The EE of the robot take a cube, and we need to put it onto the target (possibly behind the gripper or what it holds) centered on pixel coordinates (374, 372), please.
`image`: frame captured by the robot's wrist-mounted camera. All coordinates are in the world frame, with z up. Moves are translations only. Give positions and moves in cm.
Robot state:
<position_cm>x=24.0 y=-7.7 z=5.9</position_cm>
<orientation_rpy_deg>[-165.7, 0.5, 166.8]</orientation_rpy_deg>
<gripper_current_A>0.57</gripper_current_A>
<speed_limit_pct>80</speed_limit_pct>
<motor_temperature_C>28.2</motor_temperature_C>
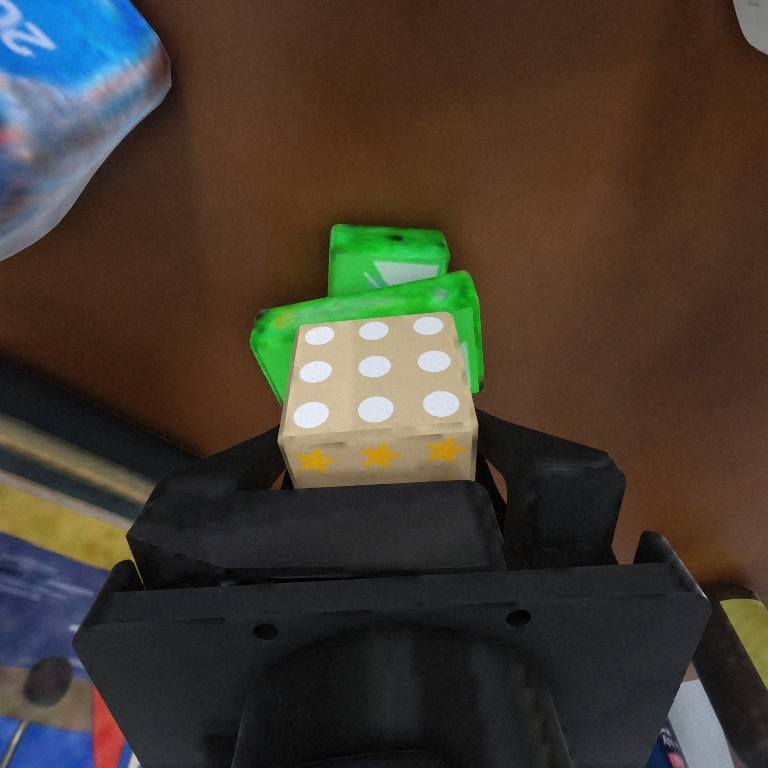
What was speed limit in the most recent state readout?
80%
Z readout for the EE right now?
5.9
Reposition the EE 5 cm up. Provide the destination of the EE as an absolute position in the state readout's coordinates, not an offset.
x=24.0 y=-7.7 z=10.9
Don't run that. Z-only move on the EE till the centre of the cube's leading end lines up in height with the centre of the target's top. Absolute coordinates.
x=24.0 y=-7.7 z=5.4
